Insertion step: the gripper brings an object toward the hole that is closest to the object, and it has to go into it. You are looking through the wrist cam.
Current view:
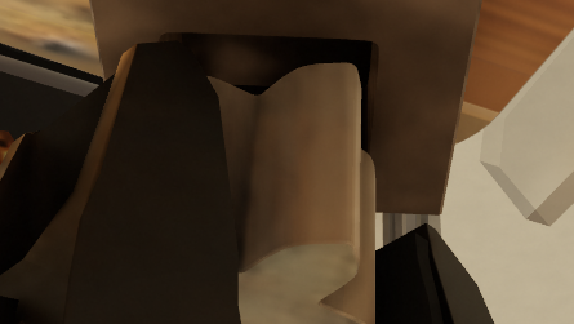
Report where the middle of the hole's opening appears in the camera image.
(269, 106)
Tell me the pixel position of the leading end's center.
(267, 130)
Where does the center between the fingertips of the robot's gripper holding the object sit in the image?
(256, 195)
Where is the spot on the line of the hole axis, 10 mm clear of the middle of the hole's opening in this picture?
(264, 170)
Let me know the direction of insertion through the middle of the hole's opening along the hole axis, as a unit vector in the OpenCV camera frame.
[0.04, -0.73, 0.69]
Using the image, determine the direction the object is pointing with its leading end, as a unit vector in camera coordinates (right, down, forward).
[0.04, -0.74, 0.67]
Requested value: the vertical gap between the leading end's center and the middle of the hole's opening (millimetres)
2.2 mm
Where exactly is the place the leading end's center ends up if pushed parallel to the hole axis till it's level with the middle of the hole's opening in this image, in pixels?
(268, 117)
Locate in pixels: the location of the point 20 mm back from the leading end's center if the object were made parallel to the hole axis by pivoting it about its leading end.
(255, 268)
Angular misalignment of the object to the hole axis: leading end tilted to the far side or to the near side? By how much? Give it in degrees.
near side, 1°
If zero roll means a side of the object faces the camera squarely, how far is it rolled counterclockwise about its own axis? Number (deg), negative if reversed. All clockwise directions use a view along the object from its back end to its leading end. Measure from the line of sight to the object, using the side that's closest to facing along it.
13
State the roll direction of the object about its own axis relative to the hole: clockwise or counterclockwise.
counterclockwise
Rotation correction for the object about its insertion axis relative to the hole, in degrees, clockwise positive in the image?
+9
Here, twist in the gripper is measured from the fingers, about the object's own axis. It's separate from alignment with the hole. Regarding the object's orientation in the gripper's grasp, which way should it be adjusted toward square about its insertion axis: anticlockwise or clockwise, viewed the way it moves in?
Anticlockwise
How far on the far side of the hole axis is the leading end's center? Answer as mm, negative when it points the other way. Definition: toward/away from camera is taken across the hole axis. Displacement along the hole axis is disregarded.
2.1
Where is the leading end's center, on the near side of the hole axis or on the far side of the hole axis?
far side
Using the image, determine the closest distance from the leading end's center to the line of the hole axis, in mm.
2.1 mm
